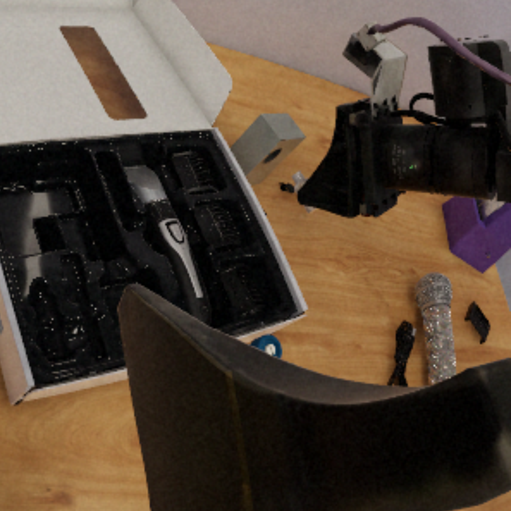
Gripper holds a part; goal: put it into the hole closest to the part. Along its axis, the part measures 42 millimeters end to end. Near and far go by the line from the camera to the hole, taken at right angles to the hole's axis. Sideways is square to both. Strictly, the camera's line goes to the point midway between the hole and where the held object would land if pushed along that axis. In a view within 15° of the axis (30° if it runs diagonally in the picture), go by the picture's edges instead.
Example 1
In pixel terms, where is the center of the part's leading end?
x=296, y=173
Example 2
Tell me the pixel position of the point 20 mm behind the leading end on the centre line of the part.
x=305, y=190
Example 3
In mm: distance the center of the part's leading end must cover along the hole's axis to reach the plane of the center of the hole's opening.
32 mm
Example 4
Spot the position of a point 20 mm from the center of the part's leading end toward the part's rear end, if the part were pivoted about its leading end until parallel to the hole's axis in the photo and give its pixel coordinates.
x=306, y=189
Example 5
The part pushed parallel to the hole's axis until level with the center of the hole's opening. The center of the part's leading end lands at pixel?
x=278, y=149
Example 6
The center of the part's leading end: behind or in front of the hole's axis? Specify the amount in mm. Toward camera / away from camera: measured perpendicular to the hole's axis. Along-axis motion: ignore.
Can't tell exactly from this view: somewhere between 24 mm in front and 5 mm behind. A closer look or another angle would help.
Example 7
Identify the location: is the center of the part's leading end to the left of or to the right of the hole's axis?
right
